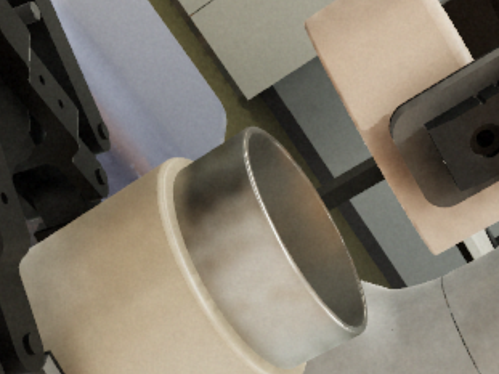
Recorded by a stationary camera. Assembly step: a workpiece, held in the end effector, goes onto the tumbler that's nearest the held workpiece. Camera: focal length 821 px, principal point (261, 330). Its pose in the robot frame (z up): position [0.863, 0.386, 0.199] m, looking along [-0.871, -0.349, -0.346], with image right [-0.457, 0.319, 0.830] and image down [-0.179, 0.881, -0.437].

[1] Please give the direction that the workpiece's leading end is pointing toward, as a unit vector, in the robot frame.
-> [0.07, 0.05, -1.00]
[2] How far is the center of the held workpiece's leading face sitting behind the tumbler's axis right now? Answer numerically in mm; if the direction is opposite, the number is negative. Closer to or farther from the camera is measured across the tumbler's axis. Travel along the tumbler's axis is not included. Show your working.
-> Leading end at (370, 141), tumbler at (310, 228)
Gap along the axis ≈ 21.2 mm
Pushed straight on, it lands at (296, 184)
Its miss has a component of 9.3 px away from the viewer
Scale that way ≈ 0.96 px/mm
Offset = 9.3 / 0.96 = 9.7 mm
So: 9.7
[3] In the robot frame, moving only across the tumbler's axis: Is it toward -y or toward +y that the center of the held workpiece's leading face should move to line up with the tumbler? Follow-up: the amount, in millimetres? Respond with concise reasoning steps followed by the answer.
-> Move toward the bottom of the picture ≈ 11.0 mm, along [-0.47, 0.88, 0.00]
Move away from the viewer ≈ -9.7 mm, along [-0.88, -0.47, 0.00]
y: 11.0 × 0.88 + -9.7 × -0.47 = 14.2 mm
So: 14.2 mm +y
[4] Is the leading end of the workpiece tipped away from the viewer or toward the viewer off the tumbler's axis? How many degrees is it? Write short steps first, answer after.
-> If it were straight, the workpiece would be seen about 83° from end-on
It's seen about 88° from end-on
Its back end leans 88 - 83 = 5° away from the viewer, so its leading end points toward the viewer
So: 5° toward
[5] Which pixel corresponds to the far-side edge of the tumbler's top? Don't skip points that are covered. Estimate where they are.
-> (330, 213)
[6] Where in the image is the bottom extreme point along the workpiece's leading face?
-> (434, 254)
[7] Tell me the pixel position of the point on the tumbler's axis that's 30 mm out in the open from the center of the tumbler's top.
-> (422, 165)
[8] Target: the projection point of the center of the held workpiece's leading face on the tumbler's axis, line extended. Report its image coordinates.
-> (388, 184)
